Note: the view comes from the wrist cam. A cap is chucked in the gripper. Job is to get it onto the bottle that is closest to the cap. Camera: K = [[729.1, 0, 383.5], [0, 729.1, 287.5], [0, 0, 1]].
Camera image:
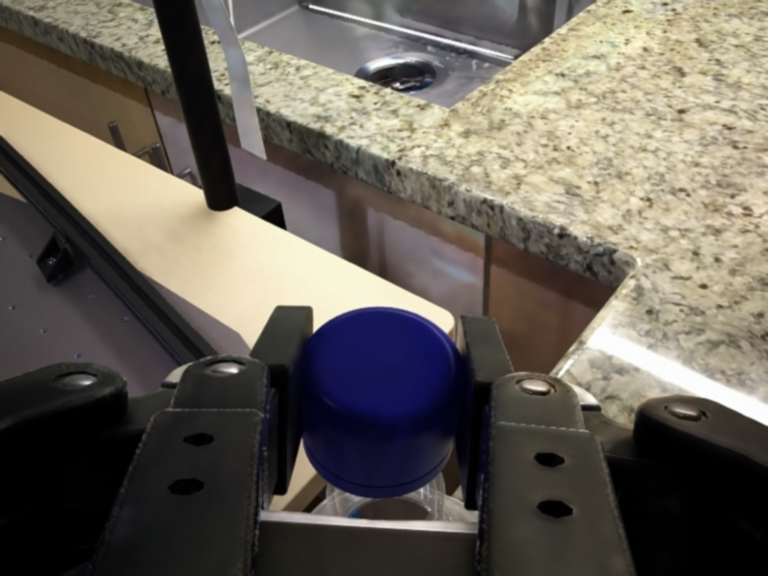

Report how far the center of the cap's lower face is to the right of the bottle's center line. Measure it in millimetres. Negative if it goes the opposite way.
0.0

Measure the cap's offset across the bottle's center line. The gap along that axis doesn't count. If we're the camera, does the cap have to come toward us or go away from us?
toward us

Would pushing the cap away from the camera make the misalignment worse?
Yes

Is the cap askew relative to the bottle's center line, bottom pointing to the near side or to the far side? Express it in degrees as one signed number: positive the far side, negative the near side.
1

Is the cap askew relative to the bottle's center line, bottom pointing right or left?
Left

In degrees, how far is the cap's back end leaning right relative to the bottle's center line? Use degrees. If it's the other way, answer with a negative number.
6

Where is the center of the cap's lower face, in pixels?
(377, 431)

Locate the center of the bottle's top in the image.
(385, 489)

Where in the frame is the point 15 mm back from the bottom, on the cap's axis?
(380, 383)

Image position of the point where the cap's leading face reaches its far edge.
(370, 373)

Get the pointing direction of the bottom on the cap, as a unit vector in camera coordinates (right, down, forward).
[-0.04, 0.72, 0.69]

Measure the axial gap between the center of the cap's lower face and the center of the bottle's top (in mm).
17.2

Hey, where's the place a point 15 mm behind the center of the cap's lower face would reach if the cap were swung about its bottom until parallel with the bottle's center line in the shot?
(371, 383)

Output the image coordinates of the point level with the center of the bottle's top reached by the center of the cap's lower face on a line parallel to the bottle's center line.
(383, 479)
